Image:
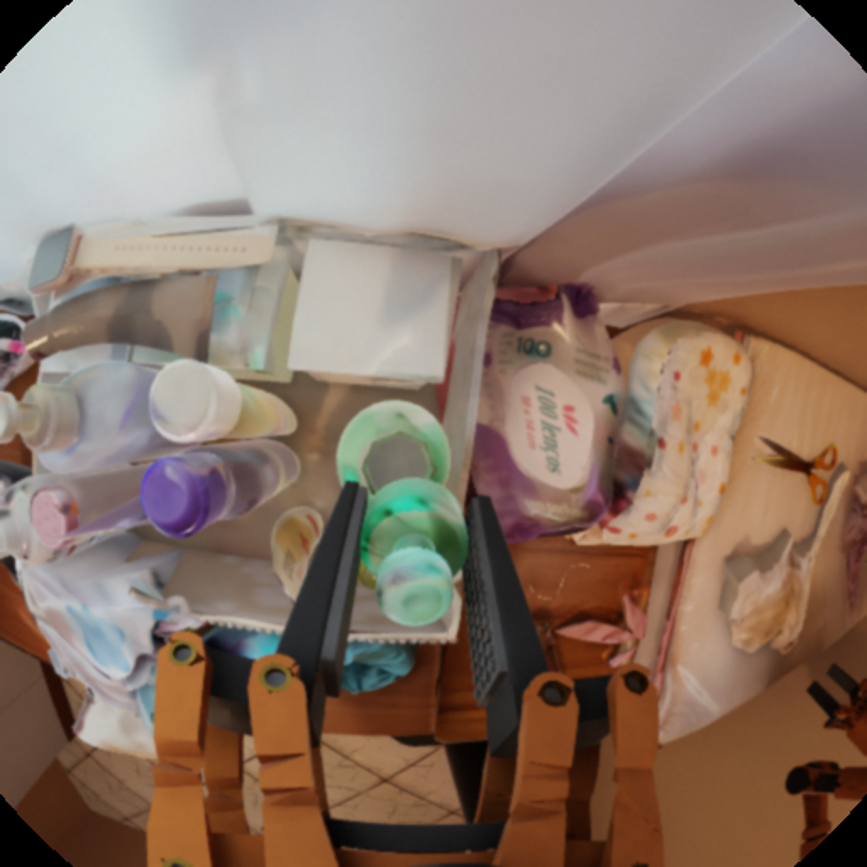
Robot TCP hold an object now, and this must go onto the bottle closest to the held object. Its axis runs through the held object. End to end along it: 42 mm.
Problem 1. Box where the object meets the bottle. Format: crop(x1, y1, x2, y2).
crop(270, 390, 580, 700)
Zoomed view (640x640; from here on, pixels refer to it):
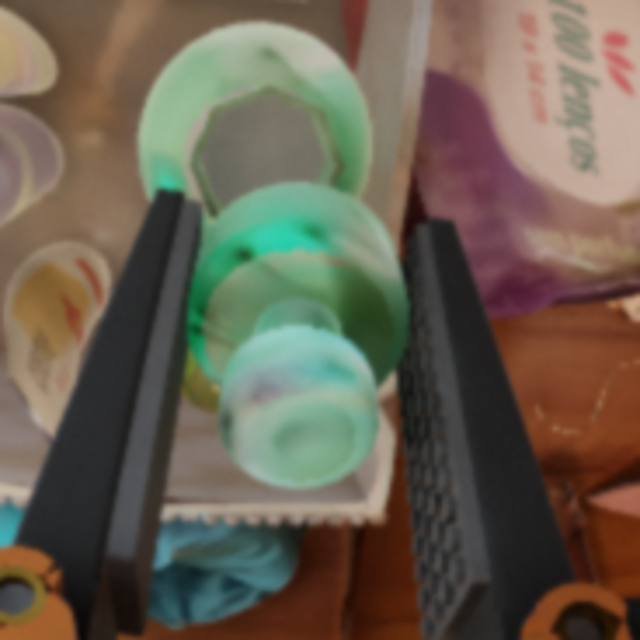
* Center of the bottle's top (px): [267, 164]
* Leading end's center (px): [297, 276]
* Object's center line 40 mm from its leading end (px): [298, 429]
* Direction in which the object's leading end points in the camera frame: [-0.05, -0.25, 0.97]
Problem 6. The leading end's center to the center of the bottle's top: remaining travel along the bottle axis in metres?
Unclear from nearly end-on: about 0.0060 to 0.0220 m. A look from the side would help.
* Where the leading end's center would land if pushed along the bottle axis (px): [288, 256]
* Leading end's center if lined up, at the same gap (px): [274, 174]
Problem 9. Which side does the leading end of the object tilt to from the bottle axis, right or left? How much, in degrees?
Right, 5.9°
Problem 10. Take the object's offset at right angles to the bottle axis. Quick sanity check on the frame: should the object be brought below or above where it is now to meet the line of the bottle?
Above
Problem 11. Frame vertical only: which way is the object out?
Toward the bottom
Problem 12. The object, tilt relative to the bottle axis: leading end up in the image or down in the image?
Up
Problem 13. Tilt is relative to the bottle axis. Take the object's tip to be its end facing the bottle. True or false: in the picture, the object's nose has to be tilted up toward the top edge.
False
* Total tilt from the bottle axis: 14.8°
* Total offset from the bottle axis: 0.0174 m
